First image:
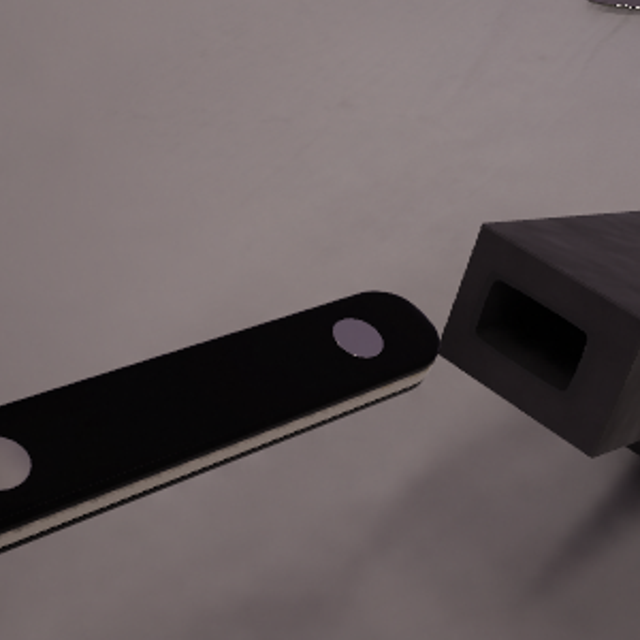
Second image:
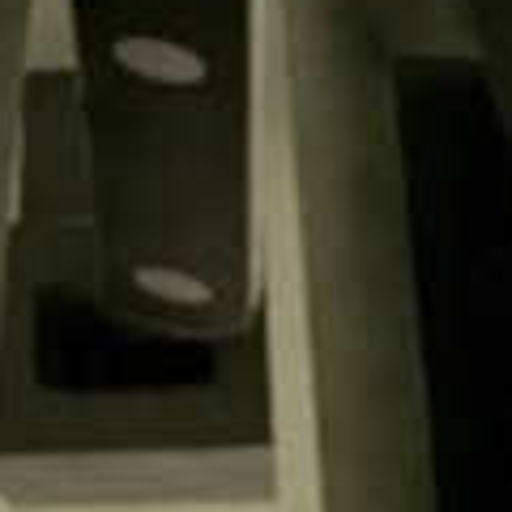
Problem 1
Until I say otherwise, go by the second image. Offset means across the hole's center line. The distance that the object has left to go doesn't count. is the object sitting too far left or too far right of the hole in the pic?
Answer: too far right

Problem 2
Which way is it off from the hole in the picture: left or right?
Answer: Right

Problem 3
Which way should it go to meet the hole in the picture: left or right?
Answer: Left

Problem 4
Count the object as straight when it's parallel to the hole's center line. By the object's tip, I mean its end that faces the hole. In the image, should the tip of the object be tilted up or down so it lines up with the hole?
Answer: up

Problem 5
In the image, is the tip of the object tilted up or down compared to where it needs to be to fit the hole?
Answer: down

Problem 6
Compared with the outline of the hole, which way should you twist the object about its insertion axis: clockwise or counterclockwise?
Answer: Twist it counterclockwise.

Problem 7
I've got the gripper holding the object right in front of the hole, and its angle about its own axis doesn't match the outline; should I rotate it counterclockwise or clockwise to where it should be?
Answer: Rotate it 15° counterclockwise.
